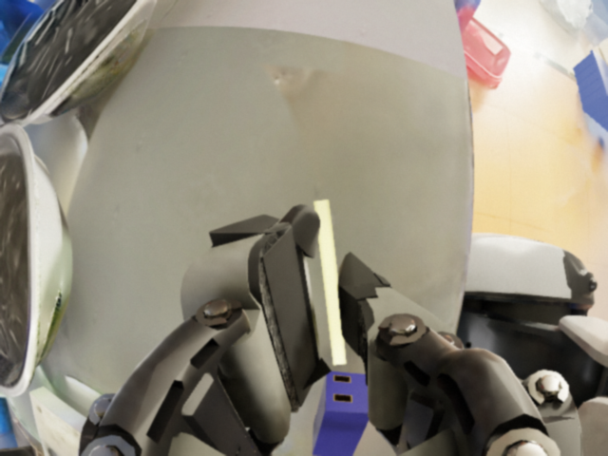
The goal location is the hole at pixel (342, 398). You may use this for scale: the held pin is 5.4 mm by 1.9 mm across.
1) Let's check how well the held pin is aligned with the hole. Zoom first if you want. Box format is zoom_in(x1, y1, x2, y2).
zoom_in(260, 290, 400, 430)
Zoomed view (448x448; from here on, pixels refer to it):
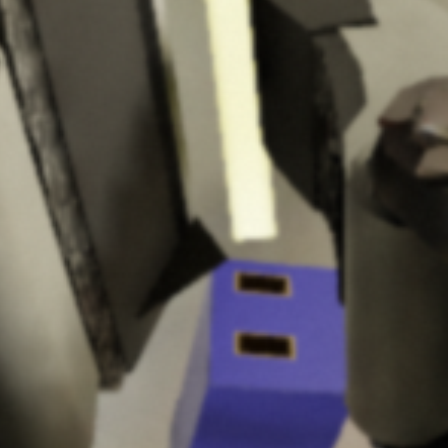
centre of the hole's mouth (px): [264, 345]
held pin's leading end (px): [254, 234]
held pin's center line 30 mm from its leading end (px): [232, 24]
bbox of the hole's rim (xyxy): [238, 333, 291, 357]
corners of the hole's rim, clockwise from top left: [238, 333], [290, 337], [291, 357], [238, 352]
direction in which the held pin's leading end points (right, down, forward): [0.13, 0.99, 0.08]
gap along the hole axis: 21.5 mm
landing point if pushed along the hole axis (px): [226, 343]

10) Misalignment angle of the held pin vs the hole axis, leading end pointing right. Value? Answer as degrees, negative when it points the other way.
16

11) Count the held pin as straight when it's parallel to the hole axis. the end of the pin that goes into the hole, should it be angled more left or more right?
left

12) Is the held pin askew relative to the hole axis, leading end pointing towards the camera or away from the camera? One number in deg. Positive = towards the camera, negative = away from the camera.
3

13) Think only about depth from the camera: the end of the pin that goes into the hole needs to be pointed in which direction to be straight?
Away from the camera

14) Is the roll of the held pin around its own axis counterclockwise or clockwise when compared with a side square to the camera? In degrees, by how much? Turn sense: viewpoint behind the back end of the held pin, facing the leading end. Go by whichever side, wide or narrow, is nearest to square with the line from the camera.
Can't tell exactly from this view: probably between 23° clockwise and 5° counterclockwise. A closer look or another angle would help.

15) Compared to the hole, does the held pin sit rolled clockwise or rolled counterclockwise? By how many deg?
Unclear from this view: somewhere between 24° clockwise and 5° counterclockwise. I'd look again from closer, or from another side.
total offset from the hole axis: 5.6 mm
